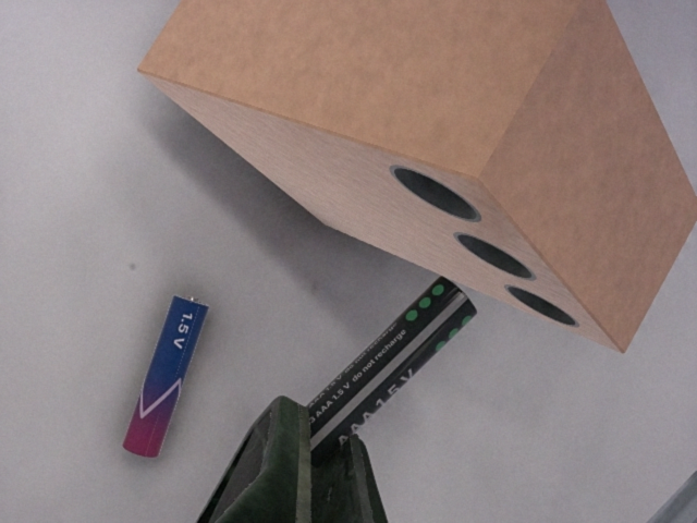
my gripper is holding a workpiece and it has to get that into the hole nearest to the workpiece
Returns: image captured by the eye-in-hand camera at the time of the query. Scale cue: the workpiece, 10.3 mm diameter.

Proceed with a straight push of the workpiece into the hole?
No. Tilt the workpiece's rear end 15.7 deg right, pivoting on its leading end. Move the workpiece 2.2 mm right. Then slide it straight in.

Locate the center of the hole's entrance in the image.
[494, 256]

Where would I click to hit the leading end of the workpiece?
[460, 293]

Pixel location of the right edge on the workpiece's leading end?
[479, 311]

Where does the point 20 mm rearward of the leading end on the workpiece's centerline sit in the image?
[387, 364]

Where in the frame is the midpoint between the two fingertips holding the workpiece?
[272, 472]

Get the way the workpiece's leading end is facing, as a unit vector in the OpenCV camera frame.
[0.72, -0.69, 0.09]

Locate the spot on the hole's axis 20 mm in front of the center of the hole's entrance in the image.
[443, 345]

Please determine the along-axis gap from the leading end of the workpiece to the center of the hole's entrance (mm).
9.2

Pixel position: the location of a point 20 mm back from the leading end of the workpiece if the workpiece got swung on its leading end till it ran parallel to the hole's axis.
[409, 382]

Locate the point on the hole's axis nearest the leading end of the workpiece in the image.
[471, 297]

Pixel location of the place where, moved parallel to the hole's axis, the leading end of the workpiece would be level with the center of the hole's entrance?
[483, 252]
